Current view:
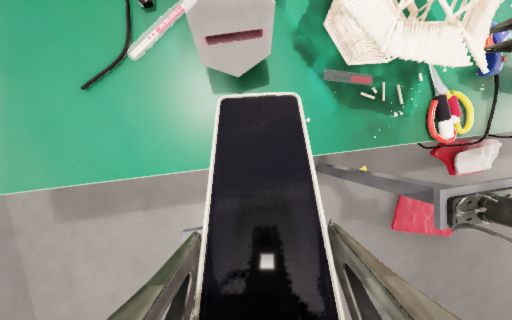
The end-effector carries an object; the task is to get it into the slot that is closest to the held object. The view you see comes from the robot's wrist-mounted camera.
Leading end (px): [258, 96]
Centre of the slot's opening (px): [234, 37]
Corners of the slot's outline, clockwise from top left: [204, 36], [262, 28], [262, 37], [206, 45]
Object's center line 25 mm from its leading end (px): [259, 117]
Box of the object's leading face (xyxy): [222, 91, 294, 102]
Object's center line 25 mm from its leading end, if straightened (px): [265, 117]
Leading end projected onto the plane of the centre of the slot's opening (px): [232, 25]
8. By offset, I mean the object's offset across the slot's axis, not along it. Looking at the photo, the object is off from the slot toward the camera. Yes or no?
Yes
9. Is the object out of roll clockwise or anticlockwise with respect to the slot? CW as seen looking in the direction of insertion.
Anticlockwise
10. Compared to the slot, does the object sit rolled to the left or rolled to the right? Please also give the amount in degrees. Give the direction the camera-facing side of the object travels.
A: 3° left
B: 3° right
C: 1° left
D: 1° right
A
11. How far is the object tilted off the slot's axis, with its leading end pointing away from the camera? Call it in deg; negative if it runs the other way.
6
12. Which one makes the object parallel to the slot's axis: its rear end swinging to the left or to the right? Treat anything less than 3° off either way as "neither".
Right
